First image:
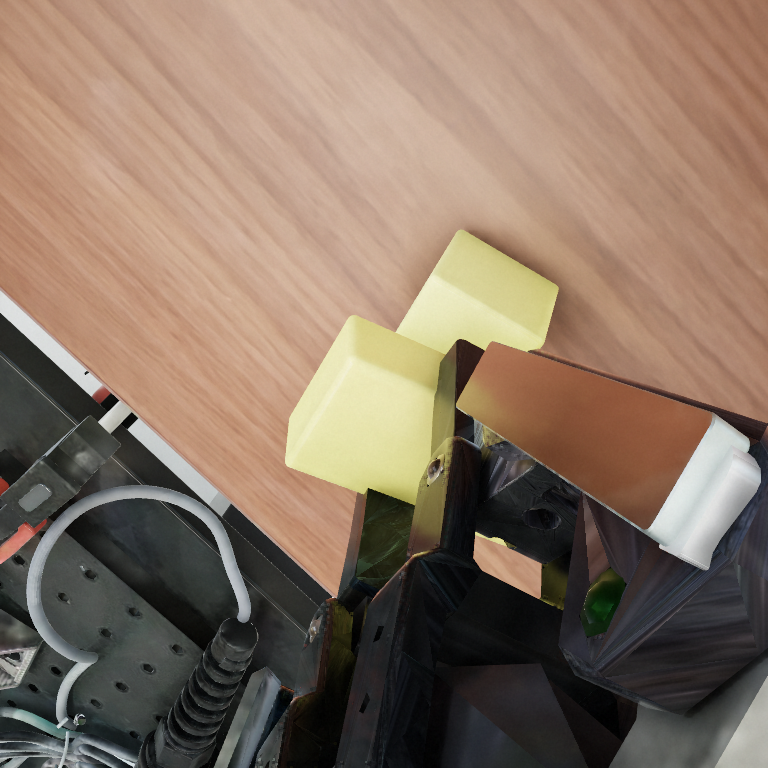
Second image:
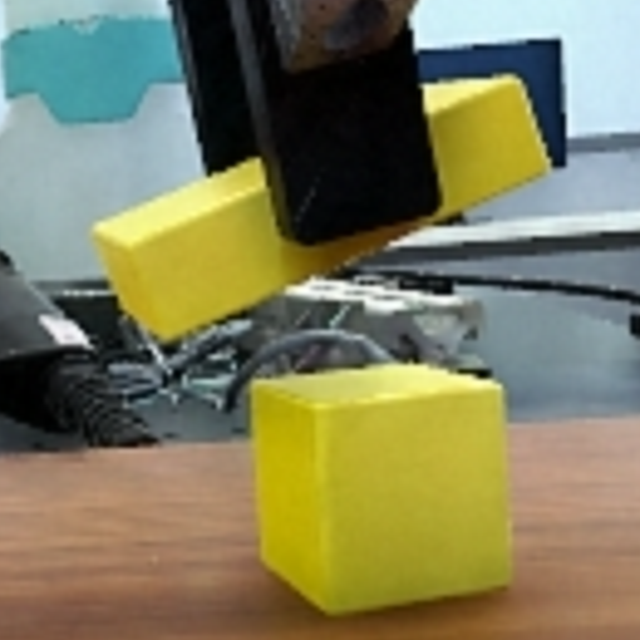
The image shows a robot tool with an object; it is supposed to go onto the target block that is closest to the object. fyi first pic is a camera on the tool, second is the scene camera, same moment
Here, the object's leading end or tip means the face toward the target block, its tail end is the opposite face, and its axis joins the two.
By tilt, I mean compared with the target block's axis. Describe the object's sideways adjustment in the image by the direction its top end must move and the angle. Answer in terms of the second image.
Right, 15°

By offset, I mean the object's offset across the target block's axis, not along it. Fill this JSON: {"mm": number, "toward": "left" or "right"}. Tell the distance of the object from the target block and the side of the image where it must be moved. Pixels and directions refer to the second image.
{"mm": 5.1, "toward": "right"}

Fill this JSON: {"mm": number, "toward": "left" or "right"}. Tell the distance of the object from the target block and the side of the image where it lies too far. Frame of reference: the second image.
{"mm": 5.1, "toward": "left"}

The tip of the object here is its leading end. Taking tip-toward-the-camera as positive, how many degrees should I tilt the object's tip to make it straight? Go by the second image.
12 degrees

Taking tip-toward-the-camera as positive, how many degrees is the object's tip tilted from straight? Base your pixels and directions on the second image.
-12 degrees

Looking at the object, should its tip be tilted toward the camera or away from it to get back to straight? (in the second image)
toward

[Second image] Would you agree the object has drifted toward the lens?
No

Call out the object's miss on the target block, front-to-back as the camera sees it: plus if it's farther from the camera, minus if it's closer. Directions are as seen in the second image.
+0.7 mm
